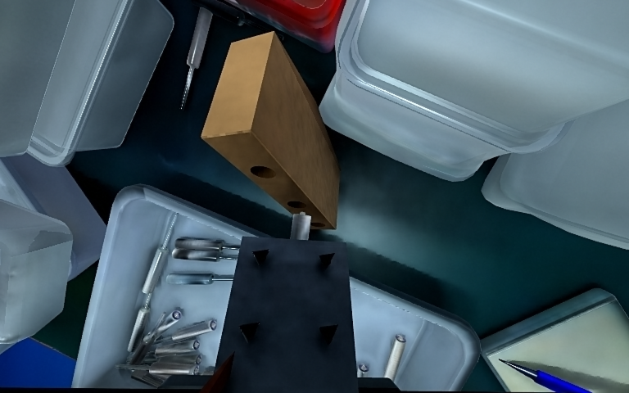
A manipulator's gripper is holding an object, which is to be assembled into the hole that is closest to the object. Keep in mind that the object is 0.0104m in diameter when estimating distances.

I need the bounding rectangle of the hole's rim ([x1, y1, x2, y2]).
[287, 201, 306, 208]
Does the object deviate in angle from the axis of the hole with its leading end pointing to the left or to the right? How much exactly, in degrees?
right, 1 deg
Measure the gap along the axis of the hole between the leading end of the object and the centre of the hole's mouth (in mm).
2 mm
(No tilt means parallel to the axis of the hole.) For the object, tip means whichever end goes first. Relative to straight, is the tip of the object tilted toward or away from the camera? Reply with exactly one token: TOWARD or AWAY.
TOWARD
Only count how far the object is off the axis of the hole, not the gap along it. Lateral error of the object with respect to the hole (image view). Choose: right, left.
Right
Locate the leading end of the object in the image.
[302, 211]
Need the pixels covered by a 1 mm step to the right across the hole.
1.7
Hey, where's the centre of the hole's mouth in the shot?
[296, 204]
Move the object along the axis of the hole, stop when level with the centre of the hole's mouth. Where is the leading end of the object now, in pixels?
[303, 208]
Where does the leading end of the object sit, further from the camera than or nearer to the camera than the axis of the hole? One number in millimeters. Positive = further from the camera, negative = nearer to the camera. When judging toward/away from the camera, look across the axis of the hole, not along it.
4
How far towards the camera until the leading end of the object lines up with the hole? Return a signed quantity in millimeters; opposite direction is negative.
4
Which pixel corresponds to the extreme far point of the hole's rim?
[296, 208]
